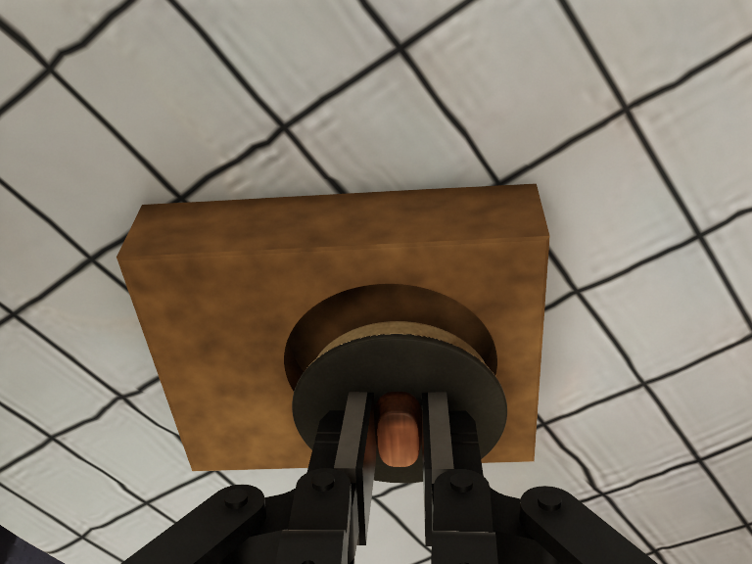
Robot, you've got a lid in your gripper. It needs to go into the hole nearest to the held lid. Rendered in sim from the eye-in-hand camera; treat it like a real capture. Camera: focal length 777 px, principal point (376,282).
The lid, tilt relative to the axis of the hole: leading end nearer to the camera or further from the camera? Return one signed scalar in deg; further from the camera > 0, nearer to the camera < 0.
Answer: 0
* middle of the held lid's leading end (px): (399,387)
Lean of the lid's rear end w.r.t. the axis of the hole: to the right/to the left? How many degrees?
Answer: left, 1 degree
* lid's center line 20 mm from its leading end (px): (398,441)
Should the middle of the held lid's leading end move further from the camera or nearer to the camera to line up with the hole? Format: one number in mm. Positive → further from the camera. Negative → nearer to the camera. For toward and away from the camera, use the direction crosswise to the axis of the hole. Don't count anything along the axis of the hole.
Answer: -5
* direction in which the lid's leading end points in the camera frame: [0.05, -0.62, 0.78]
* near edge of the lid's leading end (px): (401,318)
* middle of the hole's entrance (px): (390,367)
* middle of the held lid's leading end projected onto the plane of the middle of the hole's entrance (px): (399,380)
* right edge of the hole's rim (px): (497,368)
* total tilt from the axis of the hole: 1 degree
